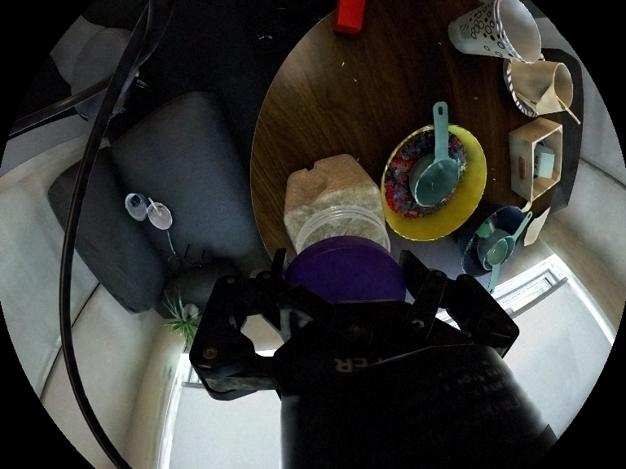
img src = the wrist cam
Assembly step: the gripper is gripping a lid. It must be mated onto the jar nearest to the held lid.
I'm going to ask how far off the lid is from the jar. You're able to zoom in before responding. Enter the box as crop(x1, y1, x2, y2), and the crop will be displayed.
crop(230, 190, 420, 380)
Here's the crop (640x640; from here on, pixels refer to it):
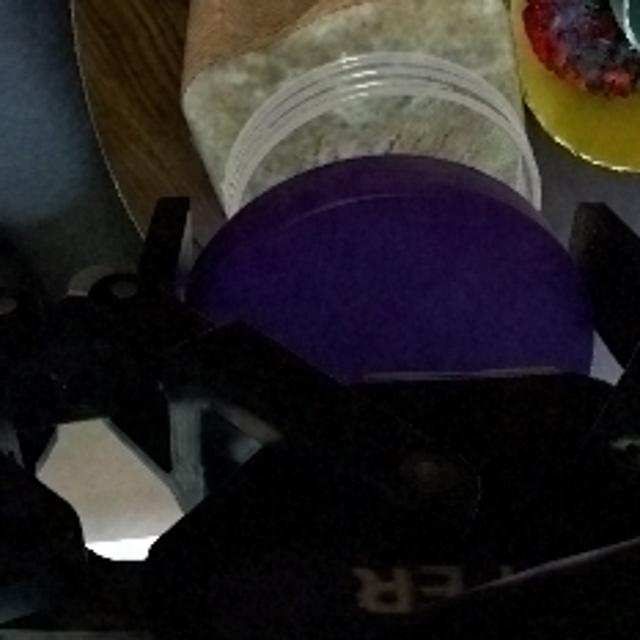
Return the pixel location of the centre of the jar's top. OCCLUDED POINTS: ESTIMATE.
[390, 228]
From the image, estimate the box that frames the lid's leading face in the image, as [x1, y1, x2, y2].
[173, 153, 574, 490]
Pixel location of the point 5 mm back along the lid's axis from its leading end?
[384, 361]
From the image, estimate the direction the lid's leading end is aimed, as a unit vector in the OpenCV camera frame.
[-0.03, -0.36, 0.93]
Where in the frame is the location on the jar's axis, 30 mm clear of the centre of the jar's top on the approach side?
[412, 309]
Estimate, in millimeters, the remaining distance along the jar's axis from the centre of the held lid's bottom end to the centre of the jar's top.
41.7 mm
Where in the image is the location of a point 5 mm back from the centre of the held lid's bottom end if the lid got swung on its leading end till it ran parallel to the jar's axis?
[384, 365]
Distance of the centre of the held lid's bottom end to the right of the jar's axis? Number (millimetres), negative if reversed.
-9.2
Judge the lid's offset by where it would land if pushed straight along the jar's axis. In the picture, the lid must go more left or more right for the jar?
More right
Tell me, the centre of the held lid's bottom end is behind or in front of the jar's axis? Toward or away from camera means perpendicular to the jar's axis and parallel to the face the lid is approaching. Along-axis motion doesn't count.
in front
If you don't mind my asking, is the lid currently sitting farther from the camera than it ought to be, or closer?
closer
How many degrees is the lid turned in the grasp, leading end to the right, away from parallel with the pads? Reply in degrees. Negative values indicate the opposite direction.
0
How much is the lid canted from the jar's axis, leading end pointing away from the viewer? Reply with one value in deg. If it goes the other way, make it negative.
14
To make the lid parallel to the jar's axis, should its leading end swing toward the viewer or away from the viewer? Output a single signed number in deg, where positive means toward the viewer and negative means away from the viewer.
14
